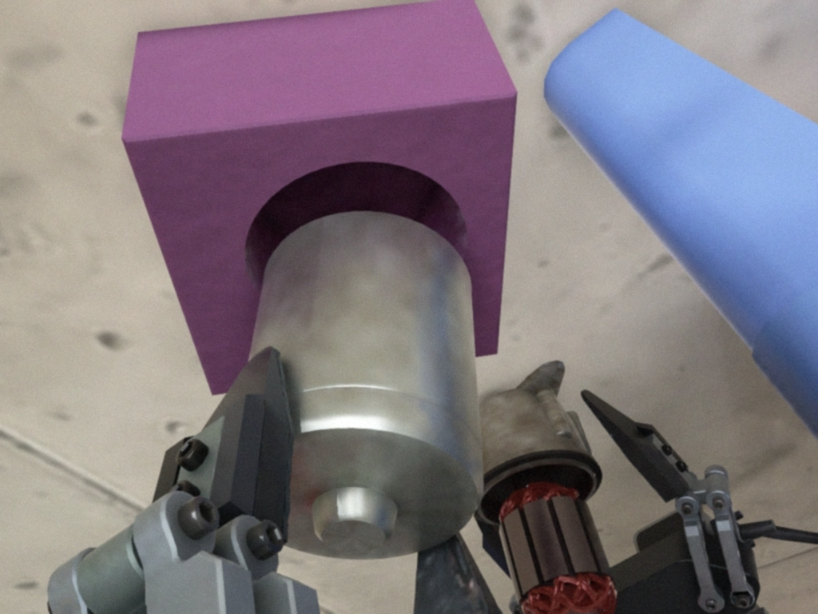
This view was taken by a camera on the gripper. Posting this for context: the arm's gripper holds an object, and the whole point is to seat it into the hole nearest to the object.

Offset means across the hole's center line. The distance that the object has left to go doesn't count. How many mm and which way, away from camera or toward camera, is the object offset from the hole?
10.6 mm away from the camera.
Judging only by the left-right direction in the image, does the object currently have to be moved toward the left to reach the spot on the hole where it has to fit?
Yes
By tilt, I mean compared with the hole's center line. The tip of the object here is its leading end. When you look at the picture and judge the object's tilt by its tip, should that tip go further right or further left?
The tip should go further left.
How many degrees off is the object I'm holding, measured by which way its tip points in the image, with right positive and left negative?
9°
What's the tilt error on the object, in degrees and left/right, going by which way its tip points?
9° right
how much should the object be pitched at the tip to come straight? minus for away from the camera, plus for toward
+2°
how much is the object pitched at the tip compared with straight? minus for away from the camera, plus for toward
-2°
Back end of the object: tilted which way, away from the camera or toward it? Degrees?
Toward the camera, 2°
